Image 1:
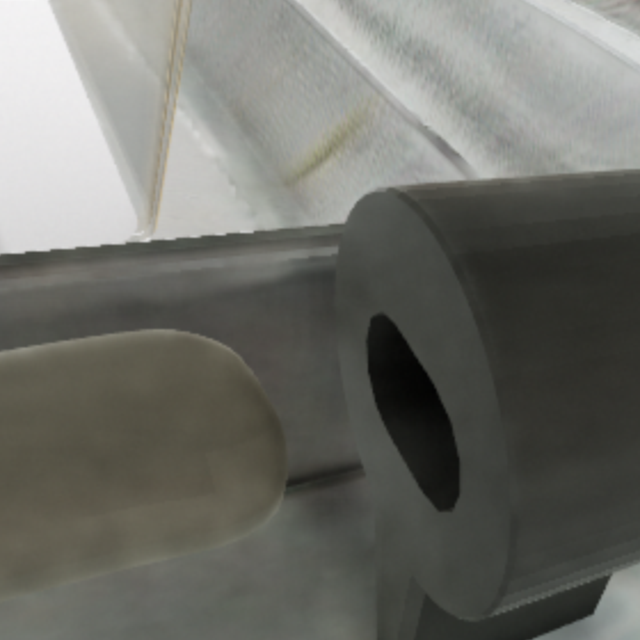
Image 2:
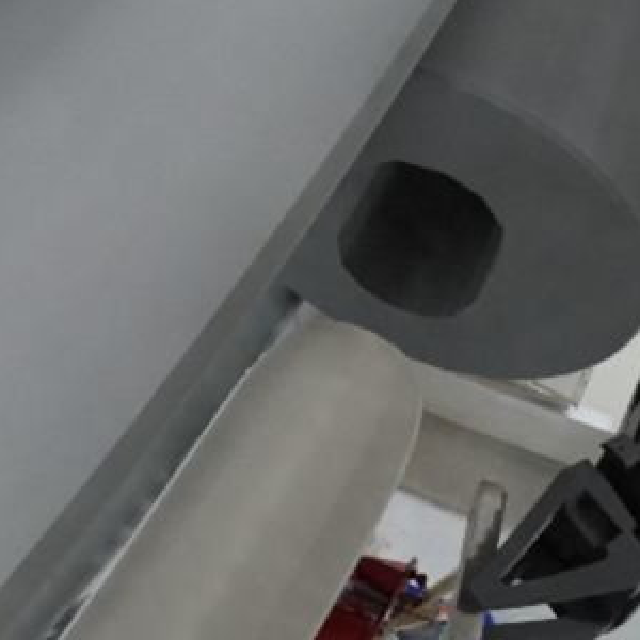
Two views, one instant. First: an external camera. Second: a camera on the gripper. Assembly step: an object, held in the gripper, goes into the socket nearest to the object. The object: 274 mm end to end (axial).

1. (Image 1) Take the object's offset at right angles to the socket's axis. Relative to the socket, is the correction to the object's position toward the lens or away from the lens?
Toward the lens

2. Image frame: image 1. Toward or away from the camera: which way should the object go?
Toward the camera

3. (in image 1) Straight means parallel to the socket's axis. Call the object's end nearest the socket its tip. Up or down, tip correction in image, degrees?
Down 2°

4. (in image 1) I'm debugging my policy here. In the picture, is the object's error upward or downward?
Upward

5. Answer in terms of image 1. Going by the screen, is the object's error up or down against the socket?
The error is up on the screen.

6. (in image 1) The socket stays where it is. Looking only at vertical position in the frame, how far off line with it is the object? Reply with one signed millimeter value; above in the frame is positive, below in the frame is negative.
+2.4 mm
